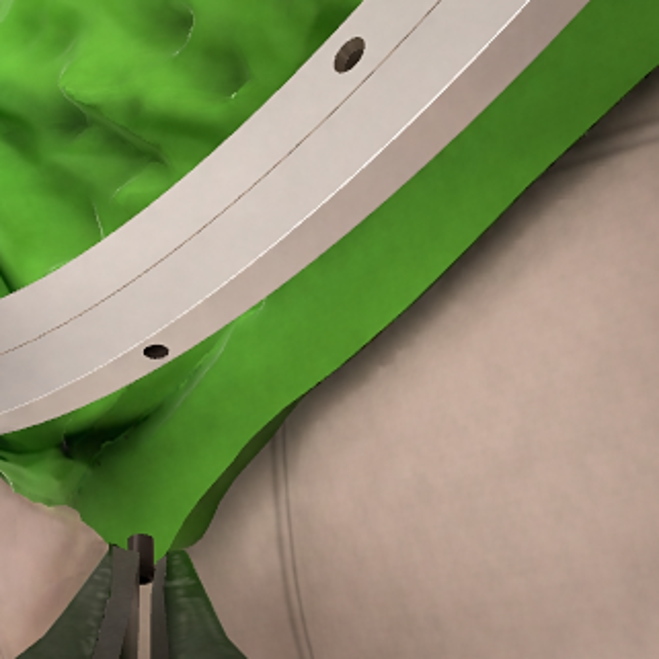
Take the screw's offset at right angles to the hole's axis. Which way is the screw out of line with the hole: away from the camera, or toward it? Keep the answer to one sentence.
It is out of line away from the camera.
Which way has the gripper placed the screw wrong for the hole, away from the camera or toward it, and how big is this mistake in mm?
Away from the camera, 4 mm.
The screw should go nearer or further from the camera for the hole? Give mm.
Nearer, 4 mm.
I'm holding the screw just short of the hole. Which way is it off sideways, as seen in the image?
Left.
